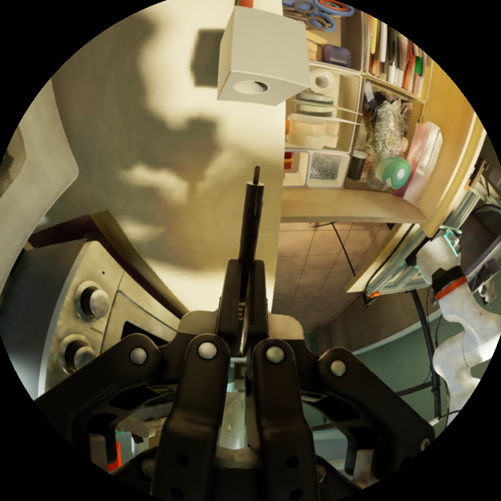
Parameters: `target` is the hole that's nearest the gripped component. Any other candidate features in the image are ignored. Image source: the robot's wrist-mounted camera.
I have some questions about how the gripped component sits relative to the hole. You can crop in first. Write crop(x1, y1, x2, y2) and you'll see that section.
crop(120, 0, 400, 280)
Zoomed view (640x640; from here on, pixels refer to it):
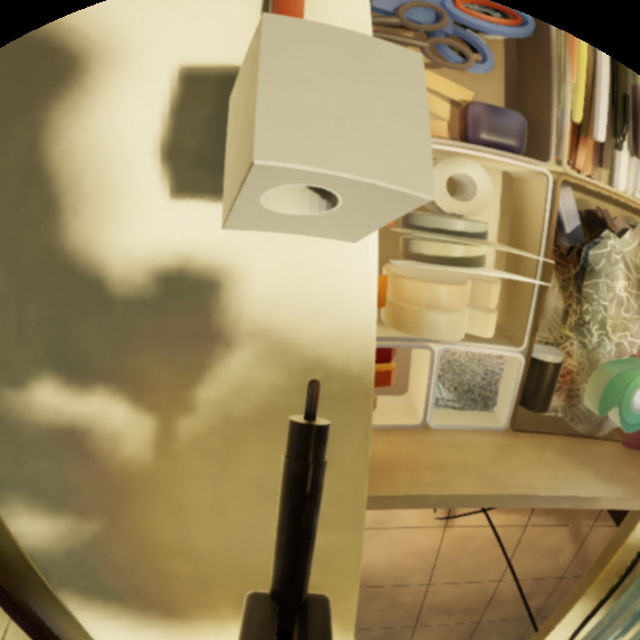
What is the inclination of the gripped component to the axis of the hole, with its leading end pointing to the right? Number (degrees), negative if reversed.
6
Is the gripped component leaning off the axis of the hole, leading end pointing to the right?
Yes
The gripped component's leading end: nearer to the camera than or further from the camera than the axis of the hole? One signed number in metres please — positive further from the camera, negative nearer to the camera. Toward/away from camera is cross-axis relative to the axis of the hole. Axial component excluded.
-0.0044
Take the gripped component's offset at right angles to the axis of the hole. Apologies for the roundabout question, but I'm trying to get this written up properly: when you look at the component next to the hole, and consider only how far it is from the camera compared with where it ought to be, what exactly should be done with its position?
Move it farther from the camera
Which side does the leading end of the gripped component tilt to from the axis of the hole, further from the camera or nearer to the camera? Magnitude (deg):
Nearer, 6°
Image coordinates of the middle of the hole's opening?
(300, 200)
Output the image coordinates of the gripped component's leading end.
(314, 378)
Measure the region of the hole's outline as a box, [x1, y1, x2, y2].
[262, 185, 338, 214]
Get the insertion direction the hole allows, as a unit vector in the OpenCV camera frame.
[0.02, -0.90, -0.44]
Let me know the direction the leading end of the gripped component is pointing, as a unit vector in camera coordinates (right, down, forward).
[0.11, -0.84, -0.53]
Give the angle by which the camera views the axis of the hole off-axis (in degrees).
65°
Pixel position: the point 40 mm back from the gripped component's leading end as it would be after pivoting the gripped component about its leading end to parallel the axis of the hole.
(308, 613)
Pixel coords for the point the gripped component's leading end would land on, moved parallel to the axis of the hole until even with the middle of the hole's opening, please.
(318, 190)
